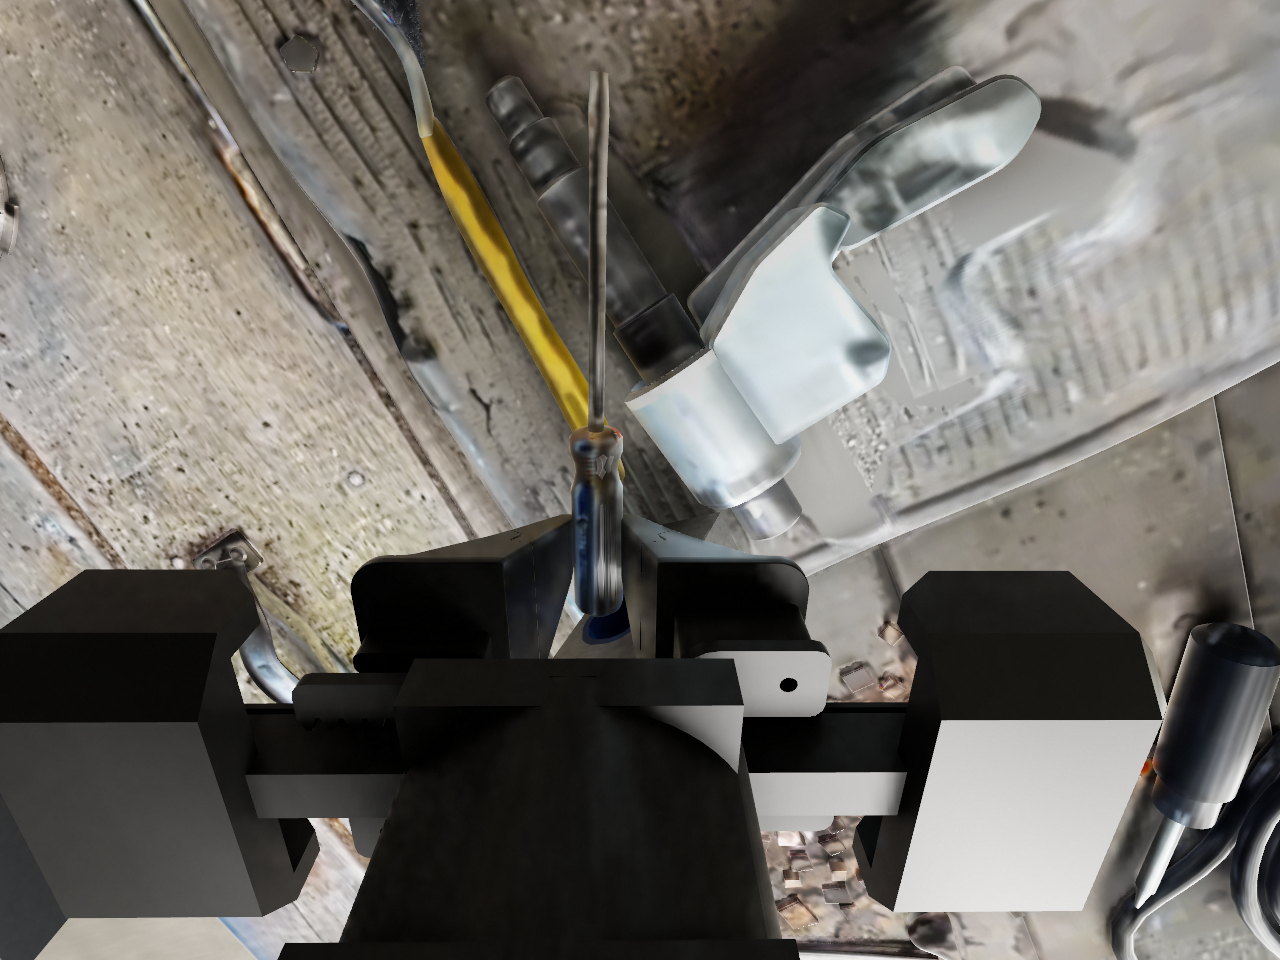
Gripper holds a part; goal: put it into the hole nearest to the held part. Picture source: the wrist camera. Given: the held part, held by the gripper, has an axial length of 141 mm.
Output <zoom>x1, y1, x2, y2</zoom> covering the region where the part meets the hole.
<zoom>450, 410, 710, 670</zoom>
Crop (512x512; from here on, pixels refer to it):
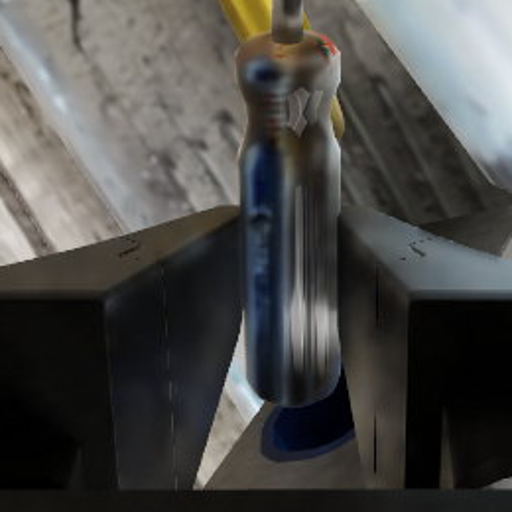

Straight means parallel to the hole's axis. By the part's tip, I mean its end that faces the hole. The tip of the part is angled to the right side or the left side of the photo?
It is angled to the left side.

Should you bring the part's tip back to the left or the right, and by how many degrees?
The right, 25°

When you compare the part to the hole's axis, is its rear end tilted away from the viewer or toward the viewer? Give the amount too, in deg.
toward, 11°

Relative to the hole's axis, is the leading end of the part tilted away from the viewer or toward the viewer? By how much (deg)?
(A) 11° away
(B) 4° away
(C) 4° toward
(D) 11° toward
A

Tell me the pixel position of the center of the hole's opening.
(328, 407)

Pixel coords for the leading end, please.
(292, 392)

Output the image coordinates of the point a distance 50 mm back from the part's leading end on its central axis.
(290, 86)

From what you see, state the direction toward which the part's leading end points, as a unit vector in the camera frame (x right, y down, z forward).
[-0.02, 0.93, 0.38]

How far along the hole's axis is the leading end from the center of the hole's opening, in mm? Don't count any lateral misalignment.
5.0 mm

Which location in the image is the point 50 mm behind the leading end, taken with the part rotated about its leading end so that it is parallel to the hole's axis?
(130, 116)

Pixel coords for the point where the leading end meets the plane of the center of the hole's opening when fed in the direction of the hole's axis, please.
(307, 417)
